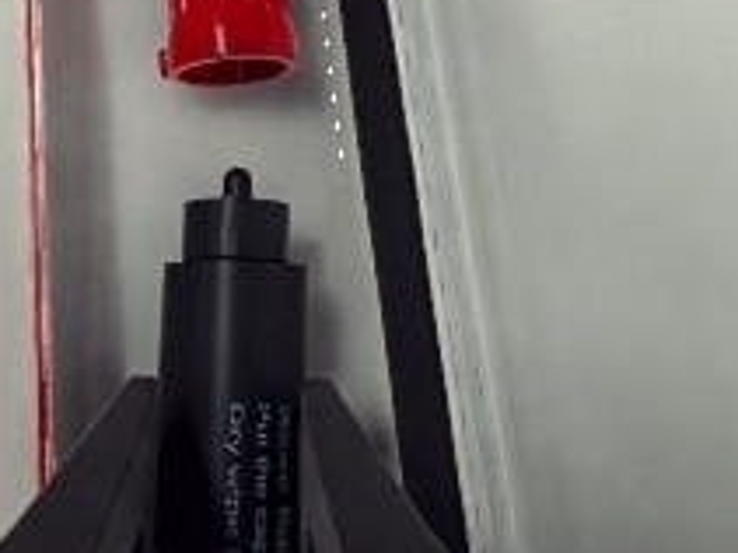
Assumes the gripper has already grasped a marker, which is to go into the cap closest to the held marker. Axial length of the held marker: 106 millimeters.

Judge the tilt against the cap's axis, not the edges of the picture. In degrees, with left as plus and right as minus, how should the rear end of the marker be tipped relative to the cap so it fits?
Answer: -6°
